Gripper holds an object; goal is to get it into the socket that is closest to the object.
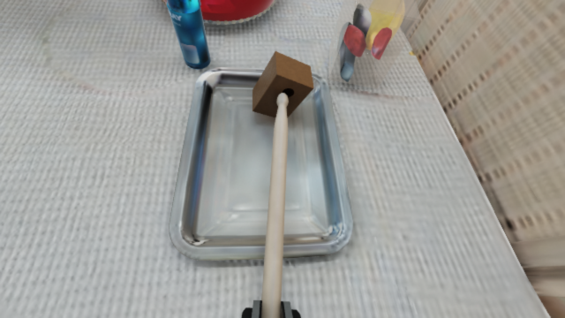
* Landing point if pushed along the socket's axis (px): (282, 92)
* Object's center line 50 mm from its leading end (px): (281, 129)
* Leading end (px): (282, 94)
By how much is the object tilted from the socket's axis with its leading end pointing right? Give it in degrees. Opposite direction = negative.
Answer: 6
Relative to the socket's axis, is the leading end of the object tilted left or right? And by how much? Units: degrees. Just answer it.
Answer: Right, 6°
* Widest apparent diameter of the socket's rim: 12 px
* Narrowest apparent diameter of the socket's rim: 9 px
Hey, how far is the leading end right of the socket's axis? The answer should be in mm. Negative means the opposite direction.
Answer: -6.2
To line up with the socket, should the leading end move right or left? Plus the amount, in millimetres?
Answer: Right, 6.2 mm
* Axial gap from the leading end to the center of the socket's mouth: 1.7 mm
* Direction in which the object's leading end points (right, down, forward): [0.04, -0.90, 0.44]
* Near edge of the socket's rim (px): (287, 88)
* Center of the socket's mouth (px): (288, 92)
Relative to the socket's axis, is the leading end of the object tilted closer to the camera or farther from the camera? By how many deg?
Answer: Closer, 1°
